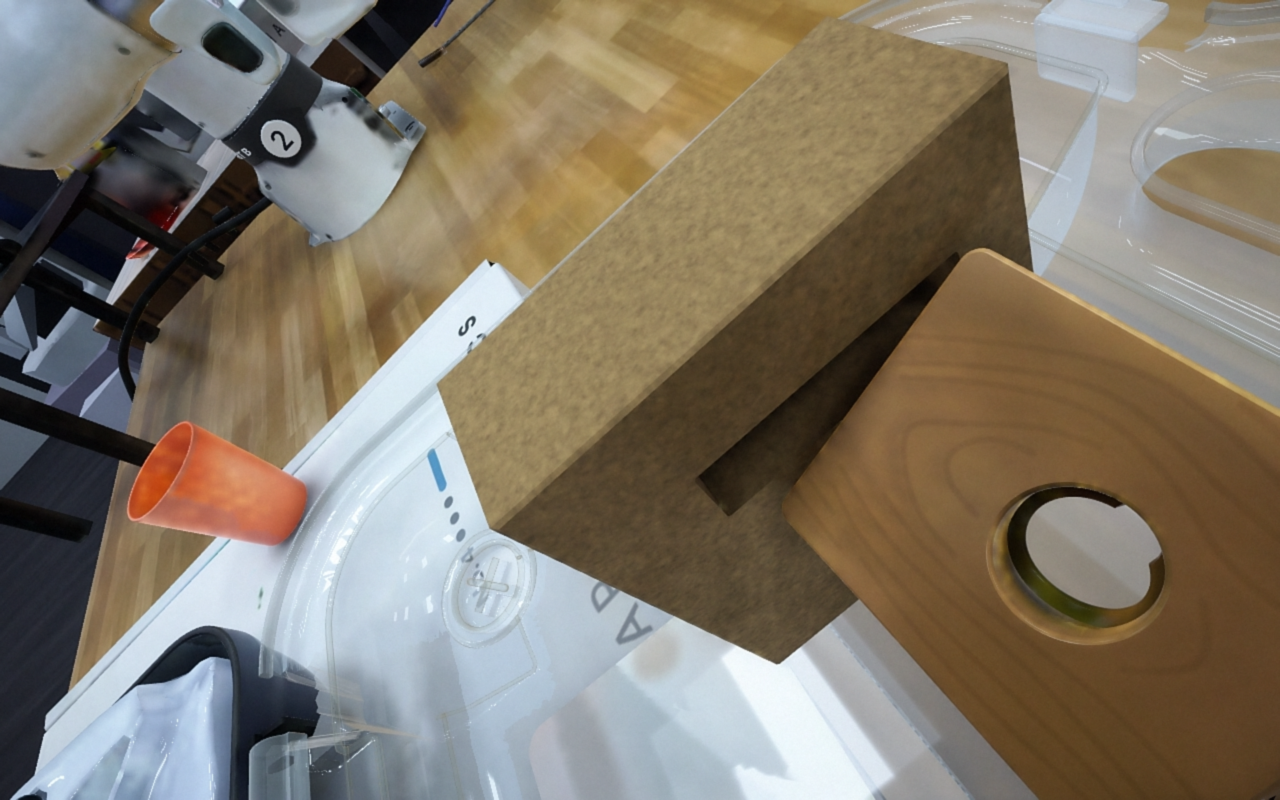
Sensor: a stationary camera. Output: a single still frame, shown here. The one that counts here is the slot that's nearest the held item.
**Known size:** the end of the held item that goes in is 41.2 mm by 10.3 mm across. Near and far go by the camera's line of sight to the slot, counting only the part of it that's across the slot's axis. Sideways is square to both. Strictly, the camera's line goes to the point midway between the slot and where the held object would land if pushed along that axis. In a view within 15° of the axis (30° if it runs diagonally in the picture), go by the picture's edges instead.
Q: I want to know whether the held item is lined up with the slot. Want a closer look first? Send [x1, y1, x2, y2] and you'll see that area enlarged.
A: [520, 40, 1280, 800]
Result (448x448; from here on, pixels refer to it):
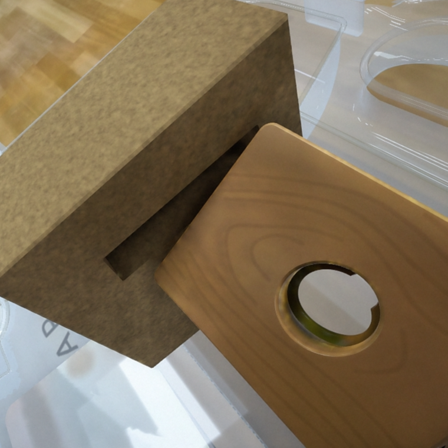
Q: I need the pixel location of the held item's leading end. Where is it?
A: (206, 207)
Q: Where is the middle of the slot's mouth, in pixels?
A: (185, 208)
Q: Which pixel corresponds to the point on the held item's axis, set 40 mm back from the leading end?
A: (402, 364)
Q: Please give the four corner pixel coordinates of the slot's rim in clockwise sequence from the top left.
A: (99, 261), (257, 123), (266, 158), (123, 281)
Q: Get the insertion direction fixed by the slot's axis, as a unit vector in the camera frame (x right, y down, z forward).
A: [-0.43, -0.58, 0.69]
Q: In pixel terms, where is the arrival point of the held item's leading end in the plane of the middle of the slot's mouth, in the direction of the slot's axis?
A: (197, 199)
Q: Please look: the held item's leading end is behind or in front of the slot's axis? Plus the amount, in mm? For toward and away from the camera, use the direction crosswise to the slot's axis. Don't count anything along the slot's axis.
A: behind, 0.8 mm
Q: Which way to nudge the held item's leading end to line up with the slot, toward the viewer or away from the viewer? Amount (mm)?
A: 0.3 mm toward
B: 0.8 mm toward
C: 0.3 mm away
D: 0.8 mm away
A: B
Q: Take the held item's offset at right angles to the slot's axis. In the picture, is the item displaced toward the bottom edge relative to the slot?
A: No
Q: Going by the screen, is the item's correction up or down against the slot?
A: The correction is down on the screen.
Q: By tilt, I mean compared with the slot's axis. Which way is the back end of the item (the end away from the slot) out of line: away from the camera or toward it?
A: Away from the camera
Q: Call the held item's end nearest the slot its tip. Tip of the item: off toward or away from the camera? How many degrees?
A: Toward, 9°
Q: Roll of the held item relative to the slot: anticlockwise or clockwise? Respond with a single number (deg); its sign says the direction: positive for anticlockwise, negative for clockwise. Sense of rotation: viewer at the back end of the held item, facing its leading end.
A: 28
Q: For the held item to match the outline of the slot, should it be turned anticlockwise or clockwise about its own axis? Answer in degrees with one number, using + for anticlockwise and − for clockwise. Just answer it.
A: -28
